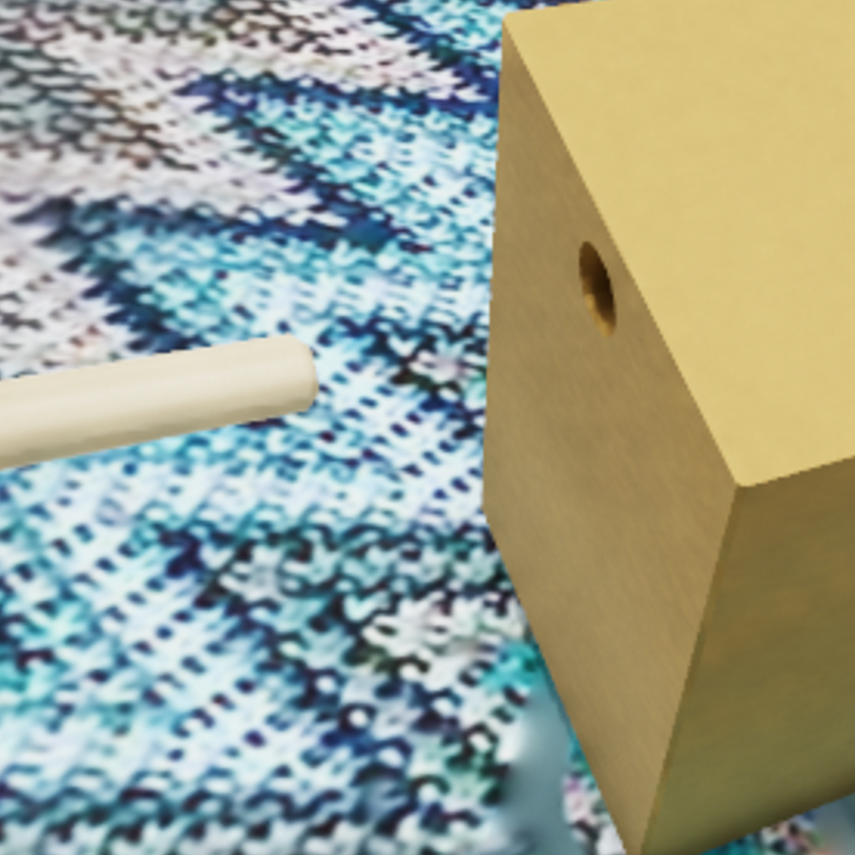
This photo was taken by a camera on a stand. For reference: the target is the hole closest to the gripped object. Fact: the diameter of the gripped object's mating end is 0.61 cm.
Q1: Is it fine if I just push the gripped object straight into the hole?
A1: Not yet. Tilt the gripped object's rear end 2 deg toward the bottom of the picture and 2 deg away from the viewer, pivoting on its leading end. Shift the gripped object 1.3 mm toward the top of the picture and 4.3 mm away from the viewer. Then guide it straight in.
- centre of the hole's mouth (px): [597, 290]
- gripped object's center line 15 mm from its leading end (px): [94, 408]
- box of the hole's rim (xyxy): [579, 241, 615, 338]
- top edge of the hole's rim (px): [585, 241]
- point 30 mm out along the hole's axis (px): [225, 371]
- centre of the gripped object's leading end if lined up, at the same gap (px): [300, 355]
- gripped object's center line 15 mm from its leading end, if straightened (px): [96, 417]
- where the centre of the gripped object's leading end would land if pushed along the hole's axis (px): [615, 302]
